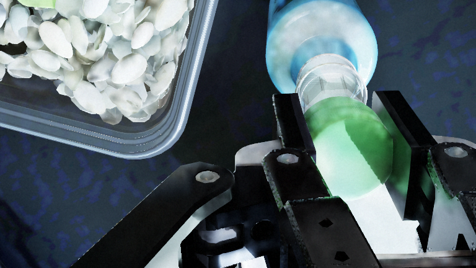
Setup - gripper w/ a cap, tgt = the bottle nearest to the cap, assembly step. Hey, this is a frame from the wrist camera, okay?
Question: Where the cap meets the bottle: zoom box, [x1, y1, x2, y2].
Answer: [260, 30, 410, 180]
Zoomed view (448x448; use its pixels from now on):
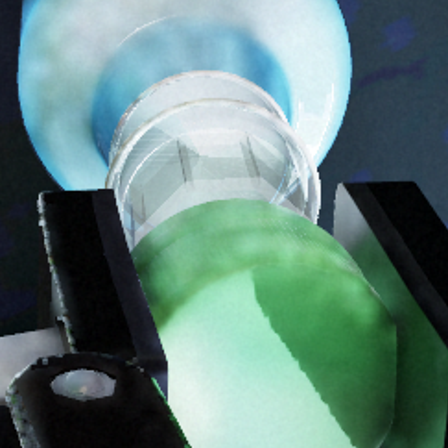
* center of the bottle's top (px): (224, 261)
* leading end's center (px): (229, 318)
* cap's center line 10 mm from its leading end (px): (249, 354)
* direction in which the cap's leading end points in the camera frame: [-0.03, -0.33, 0.94]
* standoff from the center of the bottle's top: 18 mm
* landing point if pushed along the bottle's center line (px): (213, 248)
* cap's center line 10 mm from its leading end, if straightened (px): (238, 363)

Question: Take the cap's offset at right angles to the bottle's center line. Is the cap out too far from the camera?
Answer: No

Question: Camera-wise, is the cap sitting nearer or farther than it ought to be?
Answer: nearer

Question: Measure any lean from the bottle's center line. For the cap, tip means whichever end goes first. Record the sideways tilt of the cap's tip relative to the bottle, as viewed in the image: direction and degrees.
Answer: Left, 7°

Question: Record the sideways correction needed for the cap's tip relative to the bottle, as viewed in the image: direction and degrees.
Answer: Right, 7°

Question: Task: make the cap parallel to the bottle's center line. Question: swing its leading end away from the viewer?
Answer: no
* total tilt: 8°
